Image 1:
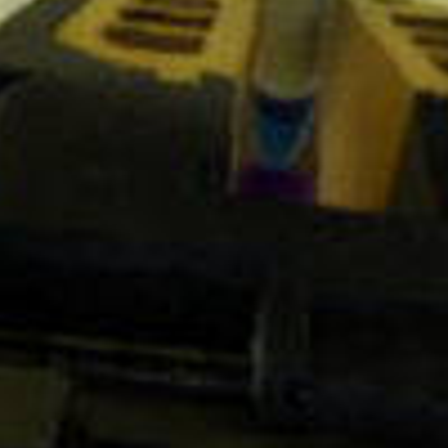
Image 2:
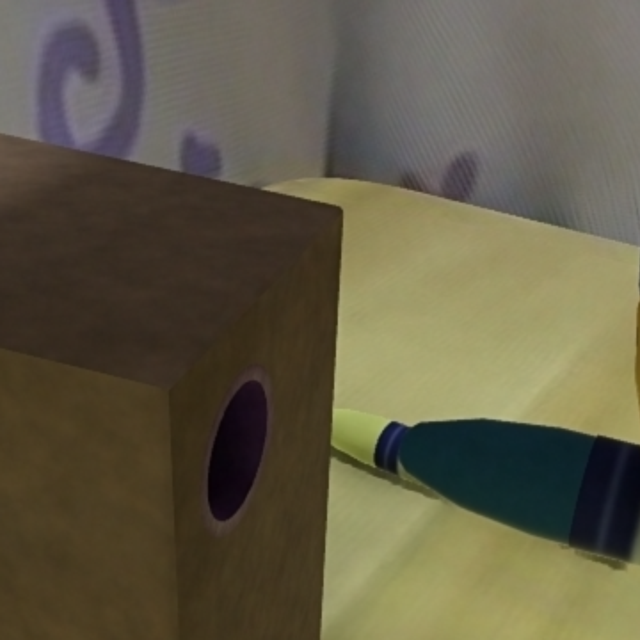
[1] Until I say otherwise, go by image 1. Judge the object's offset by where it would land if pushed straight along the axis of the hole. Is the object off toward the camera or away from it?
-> toward
